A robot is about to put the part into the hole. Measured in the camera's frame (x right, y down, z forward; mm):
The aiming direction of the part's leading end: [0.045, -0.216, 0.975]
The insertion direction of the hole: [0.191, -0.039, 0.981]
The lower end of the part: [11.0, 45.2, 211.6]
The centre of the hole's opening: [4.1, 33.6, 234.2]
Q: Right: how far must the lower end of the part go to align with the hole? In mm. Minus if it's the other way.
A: -11.2

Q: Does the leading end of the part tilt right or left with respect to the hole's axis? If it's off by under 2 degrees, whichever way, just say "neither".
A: left

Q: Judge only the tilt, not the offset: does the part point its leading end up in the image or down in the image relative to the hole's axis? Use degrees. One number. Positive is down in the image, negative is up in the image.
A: -10

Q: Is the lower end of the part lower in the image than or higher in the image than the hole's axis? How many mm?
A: 10.7 mm lower
